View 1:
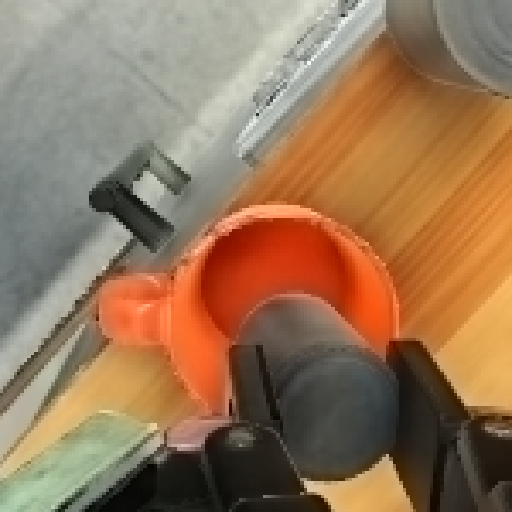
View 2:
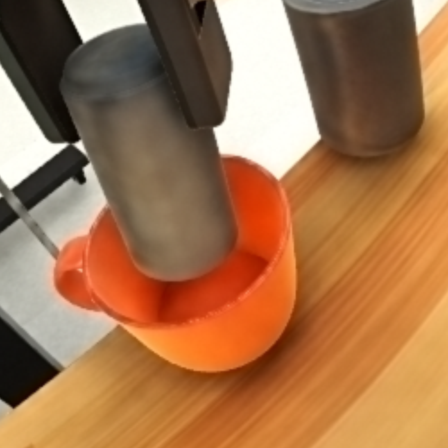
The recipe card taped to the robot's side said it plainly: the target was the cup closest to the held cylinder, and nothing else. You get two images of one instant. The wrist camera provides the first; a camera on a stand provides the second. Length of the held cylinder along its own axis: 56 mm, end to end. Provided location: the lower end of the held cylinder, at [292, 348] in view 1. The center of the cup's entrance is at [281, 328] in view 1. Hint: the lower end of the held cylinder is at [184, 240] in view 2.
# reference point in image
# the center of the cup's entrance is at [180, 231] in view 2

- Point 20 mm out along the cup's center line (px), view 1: [286, 356]
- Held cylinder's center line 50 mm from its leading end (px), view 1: [331, 412]
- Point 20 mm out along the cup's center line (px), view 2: [153, 180]
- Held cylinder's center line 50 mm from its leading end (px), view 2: [126, 70]
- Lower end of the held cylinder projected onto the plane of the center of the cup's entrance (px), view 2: [186, 244]
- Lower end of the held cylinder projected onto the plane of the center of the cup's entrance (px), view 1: [291, 346]
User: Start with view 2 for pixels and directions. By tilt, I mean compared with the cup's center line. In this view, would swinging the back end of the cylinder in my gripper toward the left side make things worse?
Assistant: No
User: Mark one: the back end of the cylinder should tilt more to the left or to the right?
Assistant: left
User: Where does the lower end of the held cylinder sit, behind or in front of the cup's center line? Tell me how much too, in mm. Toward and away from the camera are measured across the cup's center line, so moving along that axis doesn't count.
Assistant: In front, 5.3 mm
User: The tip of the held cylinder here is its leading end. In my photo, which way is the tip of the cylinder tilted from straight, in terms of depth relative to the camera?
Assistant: Toward the camera
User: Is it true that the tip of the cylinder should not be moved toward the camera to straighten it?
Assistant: Yes
